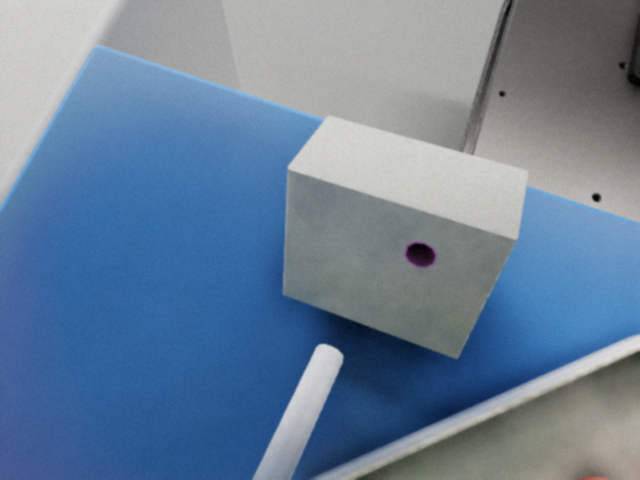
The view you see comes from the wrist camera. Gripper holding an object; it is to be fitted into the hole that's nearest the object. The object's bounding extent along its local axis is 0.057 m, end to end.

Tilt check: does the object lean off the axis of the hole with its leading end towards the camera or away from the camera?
Towards
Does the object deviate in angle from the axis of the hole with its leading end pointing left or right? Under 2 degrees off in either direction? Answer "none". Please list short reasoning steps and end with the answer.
Leading end at (331, 349)
20 mm back along its center line: (286, 447)
If it were straight, that would be at (290, 440)
The difference has a component of 2.0 px left
At about 5.72 px/mm, that's 2.0 / 5.72 = 0.3 mm
Its tail end leans asin(0.3 / 20) = 1° that way, so its leading end points right
Answer: none
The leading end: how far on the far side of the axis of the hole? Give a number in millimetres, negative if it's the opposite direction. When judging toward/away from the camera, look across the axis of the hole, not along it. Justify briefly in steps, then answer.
Leading end at (331, 349), hole at (420, 255)
Gap along the axis ≈ 41.7 mm
Pushed straight in, it lands at (389, 223)
Its miss has a component of 18.3 px towards the camera
Scale that way ≈ 2.84 px/mm
Offset = 18.3 / 2.84 = 6.4 mm
Answer: -6.4
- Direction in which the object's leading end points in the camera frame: [0.42, -0.77, 0.48]
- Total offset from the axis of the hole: 12.2 mm
